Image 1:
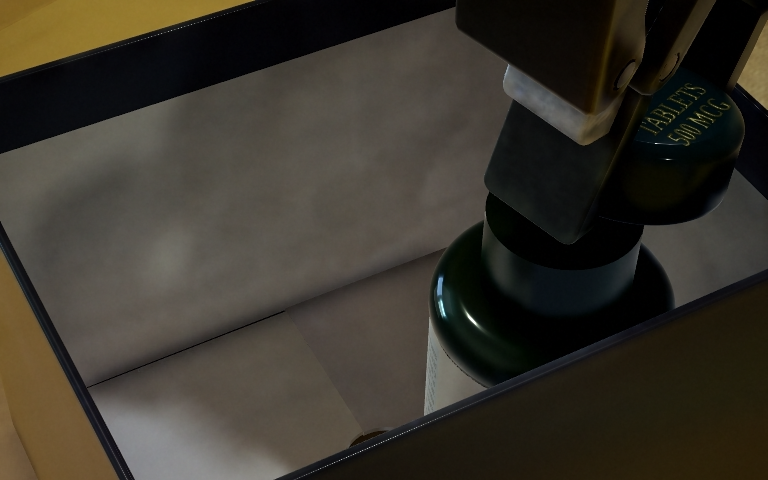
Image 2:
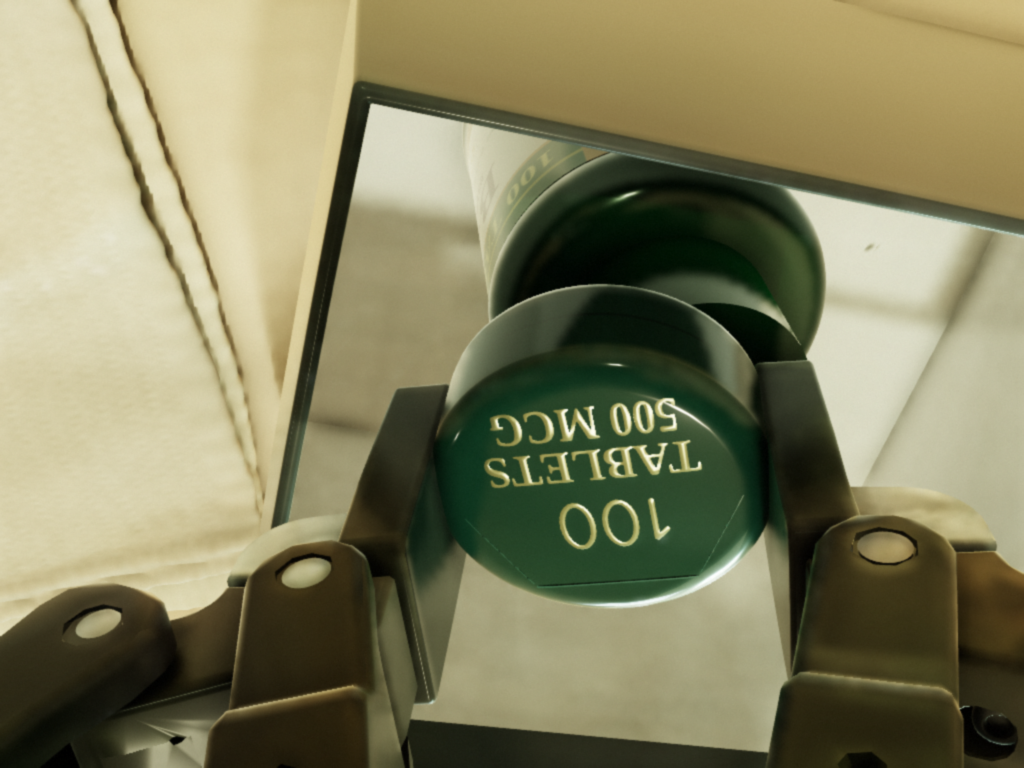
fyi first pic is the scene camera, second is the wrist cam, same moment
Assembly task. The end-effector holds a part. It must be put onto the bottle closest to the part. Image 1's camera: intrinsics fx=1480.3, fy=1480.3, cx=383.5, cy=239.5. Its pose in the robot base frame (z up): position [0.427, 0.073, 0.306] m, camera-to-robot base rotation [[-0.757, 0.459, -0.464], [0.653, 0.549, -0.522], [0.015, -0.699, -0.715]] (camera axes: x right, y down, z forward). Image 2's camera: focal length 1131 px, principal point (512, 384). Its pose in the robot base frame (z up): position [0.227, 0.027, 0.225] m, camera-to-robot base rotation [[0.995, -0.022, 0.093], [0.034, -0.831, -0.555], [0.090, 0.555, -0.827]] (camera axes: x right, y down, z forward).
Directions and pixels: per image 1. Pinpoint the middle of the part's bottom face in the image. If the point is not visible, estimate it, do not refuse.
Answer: (625, 168)
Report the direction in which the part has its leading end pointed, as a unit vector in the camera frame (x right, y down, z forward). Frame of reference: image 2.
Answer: [0.10, -0.60, 0.79]
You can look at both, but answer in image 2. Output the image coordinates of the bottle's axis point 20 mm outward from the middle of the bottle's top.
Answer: (734, 502)
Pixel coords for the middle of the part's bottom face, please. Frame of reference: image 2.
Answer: (604, 414)
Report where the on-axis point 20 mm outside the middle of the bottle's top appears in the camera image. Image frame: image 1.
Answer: (576, 134)
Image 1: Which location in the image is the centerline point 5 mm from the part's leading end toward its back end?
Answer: (630, 147)
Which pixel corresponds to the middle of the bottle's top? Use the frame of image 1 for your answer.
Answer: (564, 212)
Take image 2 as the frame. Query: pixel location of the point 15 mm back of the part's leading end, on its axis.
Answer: (599, 496)
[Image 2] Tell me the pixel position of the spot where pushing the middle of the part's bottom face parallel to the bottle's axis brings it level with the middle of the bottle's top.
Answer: (598, 390)
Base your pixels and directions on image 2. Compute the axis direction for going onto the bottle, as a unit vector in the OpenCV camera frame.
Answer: [-0.09, -0.56, 0.83]
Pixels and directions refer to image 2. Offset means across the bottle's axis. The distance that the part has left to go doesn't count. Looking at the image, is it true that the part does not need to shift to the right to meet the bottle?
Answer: No
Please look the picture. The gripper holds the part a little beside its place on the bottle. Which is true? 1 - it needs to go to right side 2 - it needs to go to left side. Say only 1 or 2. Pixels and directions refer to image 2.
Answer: 1
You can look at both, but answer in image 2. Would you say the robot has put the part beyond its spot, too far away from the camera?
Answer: No
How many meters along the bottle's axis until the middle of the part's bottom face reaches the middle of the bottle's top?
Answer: 0.005 m
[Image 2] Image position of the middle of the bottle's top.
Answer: (695, 404)
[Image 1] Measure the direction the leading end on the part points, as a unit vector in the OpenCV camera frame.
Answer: [-0.12, 0.81, 0.58]
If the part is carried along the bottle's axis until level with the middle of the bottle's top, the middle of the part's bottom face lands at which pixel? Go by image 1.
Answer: (621, 189)
